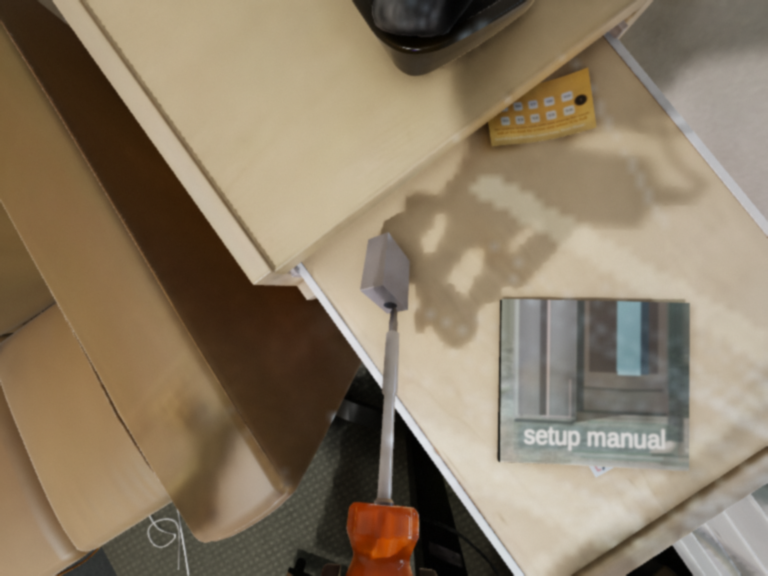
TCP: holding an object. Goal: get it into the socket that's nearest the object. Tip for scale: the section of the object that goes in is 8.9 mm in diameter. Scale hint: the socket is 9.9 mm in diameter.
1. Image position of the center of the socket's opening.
(390, 305)
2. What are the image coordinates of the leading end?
(394, 307)
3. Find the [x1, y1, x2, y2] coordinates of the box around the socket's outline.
[383, 302, 397, 308]
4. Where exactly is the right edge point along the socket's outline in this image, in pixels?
(397, 306)
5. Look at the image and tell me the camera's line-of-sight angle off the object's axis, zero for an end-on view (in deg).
53 degrees
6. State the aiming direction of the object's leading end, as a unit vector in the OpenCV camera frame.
[0.07, -0.74, 0.66]
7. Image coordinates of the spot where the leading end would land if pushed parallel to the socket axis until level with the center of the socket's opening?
(394, 306)
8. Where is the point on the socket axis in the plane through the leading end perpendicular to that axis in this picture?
(390, 307)
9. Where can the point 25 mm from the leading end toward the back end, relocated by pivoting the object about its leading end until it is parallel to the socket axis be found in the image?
(391, 340)
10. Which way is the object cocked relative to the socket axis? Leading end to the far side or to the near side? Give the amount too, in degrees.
far side, 9 degrees
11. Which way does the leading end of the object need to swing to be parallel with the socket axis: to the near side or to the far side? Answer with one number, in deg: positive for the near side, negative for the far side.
9
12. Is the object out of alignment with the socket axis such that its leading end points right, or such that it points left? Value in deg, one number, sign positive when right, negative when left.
-1
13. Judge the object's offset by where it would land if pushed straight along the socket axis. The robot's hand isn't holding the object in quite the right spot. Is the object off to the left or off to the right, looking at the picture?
It's off to the right.
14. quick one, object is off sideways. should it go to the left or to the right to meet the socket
to the left
